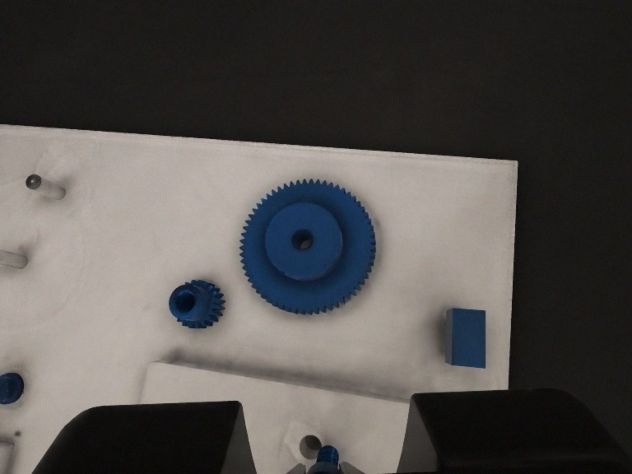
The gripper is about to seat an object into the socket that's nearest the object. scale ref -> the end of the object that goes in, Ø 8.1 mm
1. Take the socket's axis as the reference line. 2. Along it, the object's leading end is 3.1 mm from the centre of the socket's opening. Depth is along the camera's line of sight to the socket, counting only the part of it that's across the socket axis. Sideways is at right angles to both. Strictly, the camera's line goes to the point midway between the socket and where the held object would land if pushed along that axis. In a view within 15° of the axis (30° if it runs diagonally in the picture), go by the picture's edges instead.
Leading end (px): (328, 455)
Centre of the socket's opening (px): (310, 447)
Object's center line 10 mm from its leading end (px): (326, 466)
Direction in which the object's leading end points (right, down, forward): [0.10, 0.09, 0.99]
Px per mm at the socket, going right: 2.6
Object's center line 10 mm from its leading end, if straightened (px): (325, 462)
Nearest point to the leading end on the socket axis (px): (309, 449)
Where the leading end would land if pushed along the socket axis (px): (329, 453)
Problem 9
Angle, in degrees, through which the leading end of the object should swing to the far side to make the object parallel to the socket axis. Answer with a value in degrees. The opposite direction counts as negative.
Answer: +6
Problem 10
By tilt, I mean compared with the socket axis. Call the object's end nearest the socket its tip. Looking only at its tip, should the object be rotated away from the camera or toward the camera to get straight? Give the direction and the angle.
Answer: Away from the camera, 6°
